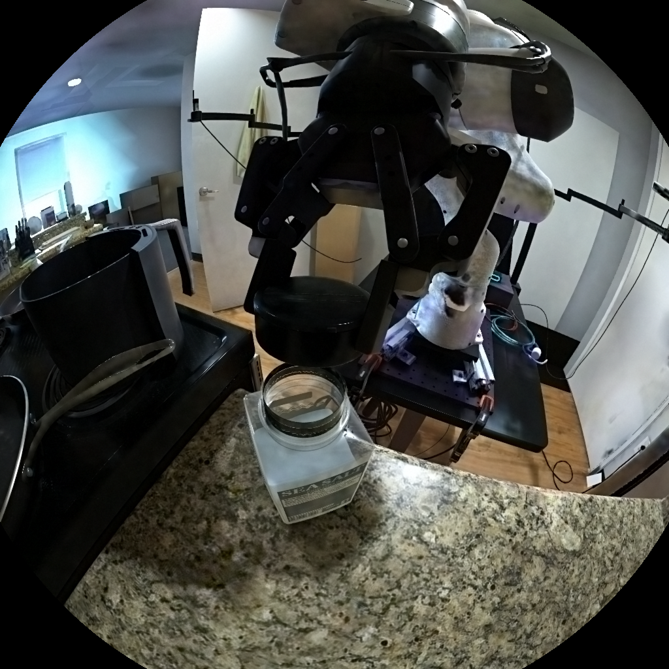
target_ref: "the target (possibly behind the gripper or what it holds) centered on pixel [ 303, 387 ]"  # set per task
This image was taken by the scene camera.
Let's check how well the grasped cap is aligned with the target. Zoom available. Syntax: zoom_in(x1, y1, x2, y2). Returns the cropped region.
zoom_in(220, 270, 430, 480)
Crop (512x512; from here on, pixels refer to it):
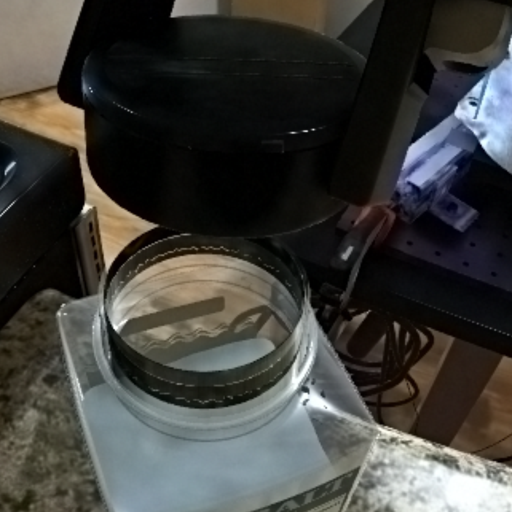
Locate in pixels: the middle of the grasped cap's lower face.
x=226, y=152
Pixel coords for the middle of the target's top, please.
x=204, y=287
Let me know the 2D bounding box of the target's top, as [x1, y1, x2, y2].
[98, 214, 310, 377]
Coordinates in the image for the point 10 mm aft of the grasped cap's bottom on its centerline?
x=229, y=107
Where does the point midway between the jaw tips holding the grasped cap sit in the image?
x=208, y=165
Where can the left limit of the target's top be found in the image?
x=97, y=285
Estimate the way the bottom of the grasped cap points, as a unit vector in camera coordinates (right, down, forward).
[-0.10, 0.85, 0.52]
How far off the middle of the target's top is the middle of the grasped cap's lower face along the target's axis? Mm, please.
35.2 mm
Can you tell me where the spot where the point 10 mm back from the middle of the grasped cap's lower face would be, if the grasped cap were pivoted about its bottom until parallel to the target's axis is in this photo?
x=228, y=110
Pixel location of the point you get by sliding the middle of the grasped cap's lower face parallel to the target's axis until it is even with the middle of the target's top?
x=224, y=271
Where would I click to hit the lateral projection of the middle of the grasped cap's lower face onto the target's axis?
x=202, y=167
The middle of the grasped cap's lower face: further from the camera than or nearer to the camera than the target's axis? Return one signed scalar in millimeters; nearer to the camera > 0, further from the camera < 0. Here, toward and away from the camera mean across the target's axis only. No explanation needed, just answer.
-4.8
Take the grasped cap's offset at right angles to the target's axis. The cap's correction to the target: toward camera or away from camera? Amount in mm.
Toward camera, 4.8 mm.
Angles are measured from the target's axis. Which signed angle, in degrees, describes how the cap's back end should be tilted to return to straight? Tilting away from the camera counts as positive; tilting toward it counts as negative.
-6°
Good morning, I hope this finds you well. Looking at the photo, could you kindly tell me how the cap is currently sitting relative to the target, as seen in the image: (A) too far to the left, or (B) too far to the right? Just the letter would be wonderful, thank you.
B
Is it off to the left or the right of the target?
right
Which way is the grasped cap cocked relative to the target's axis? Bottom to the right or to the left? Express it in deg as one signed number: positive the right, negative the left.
-2
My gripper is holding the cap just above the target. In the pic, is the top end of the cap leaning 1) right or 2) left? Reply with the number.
1
